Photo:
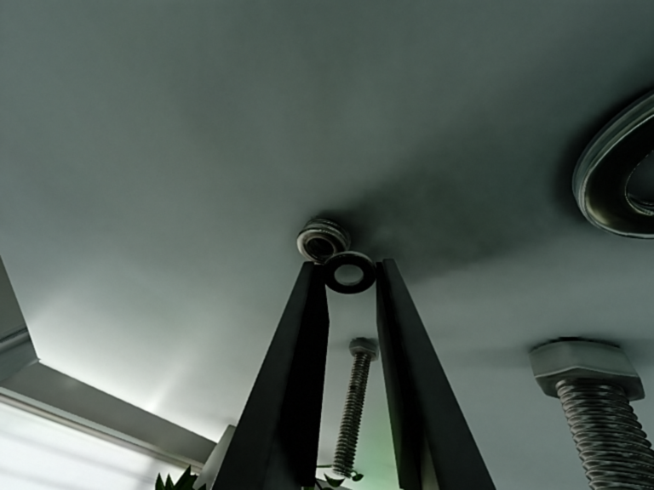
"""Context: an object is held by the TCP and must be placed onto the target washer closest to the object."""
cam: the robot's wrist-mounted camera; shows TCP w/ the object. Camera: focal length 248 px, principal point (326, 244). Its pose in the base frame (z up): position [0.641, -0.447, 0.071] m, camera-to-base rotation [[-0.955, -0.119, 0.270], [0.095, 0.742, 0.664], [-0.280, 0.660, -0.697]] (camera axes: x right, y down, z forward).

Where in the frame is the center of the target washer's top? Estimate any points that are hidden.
(320, 248)
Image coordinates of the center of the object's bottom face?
(348, 272)
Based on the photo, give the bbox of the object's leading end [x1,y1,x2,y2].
[322, 250, 376, 290]
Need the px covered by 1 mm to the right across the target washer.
2.6
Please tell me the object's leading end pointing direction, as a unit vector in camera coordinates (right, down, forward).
[0.06, -0.59, 0.81]
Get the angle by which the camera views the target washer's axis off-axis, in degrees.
47°
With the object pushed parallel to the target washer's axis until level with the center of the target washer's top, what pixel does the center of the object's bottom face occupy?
(351, 261)
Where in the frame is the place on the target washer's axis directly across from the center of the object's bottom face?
(315, 258)
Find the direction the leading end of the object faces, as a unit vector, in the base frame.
[0.23, 0.10, -0.97]
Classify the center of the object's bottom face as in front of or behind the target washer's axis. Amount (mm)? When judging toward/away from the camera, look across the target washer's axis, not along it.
Behind, 1 mm
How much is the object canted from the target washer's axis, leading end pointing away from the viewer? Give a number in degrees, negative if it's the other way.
10
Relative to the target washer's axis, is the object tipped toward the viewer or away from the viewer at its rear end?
Toward
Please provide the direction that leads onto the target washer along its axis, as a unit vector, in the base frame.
[0.00, 0.00, -1.00]
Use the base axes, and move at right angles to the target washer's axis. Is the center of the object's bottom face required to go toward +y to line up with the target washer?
No
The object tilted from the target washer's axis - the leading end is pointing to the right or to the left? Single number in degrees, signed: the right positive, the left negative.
-11
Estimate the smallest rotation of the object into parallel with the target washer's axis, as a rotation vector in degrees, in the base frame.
[-6, 13, 0]
